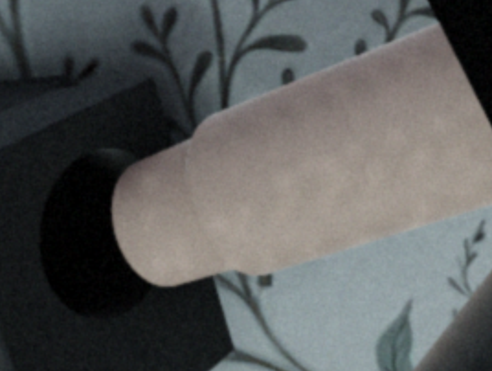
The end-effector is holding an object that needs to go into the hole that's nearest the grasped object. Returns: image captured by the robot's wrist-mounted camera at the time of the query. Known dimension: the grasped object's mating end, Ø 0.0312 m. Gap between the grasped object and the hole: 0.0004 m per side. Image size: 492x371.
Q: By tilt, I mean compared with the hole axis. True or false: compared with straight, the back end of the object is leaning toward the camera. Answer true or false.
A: false
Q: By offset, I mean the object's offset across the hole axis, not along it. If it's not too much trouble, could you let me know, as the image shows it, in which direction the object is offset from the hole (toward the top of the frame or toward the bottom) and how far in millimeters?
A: Toward the top of the frame, 1.3 mm
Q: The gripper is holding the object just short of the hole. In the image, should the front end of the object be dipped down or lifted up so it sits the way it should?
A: up
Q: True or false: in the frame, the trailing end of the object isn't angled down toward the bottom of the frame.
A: True
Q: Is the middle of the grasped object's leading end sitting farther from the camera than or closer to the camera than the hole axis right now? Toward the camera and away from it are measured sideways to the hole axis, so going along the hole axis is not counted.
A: Farther
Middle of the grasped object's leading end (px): (154, 224)
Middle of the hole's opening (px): (108, 232)
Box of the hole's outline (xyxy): [39, 148, 168, 319]
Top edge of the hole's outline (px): (111, 148)
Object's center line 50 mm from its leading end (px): (373, 146)
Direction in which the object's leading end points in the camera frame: [-0.87, 0.35, 0.35]
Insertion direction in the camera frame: [-0.86, 0.13, 0.50]
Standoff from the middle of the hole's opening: 6.3 mm
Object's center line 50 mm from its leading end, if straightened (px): (367, 217)
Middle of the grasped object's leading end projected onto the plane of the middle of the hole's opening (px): (130, 224)
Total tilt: 15°
